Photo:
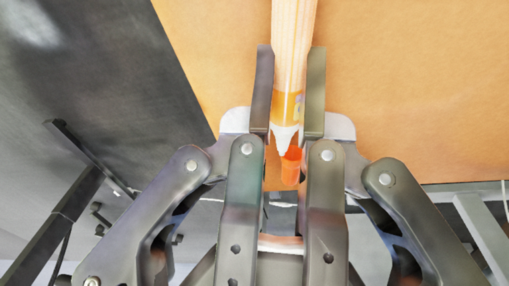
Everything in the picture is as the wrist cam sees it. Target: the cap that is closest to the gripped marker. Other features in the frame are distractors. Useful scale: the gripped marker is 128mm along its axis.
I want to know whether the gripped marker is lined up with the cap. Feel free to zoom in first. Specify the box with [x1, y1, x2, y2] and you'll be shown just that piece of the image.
[240, 110, 340, 210]
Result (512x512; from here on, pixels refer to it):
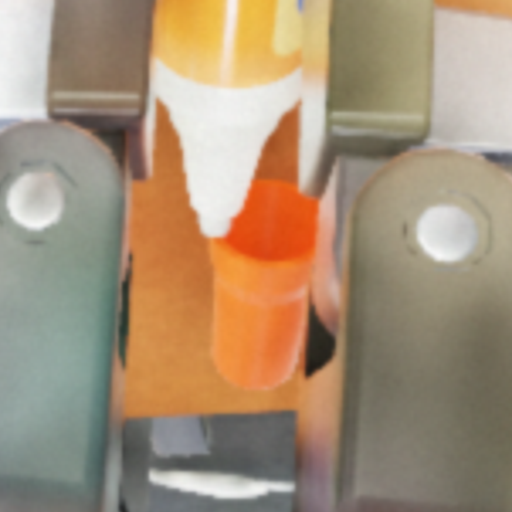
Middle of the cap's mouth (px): (269,221)
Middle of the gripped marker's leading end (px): (214,230)
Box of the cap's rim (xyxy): [217, 184, 322, 261]
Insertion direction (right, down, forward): [0.04, 0.71, 0.70]
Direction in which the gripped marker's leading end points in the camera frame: [0.03, 0.70, 0.71]
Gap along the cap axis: 4.1 mm
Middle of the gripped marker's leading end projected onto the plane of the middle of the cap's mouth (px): (212,253)
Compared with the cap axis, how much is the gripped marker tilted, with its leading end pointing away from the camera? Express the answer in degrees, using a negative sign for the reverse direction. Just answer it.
1
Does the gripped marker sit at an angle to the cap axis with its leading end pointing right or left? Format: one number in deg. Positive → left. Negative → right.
1
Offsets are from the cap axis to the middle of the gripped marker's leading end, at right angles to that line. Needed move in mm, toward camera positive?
-6.0 mm
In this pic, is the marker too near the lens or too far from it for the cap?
Too near
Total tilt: 1°
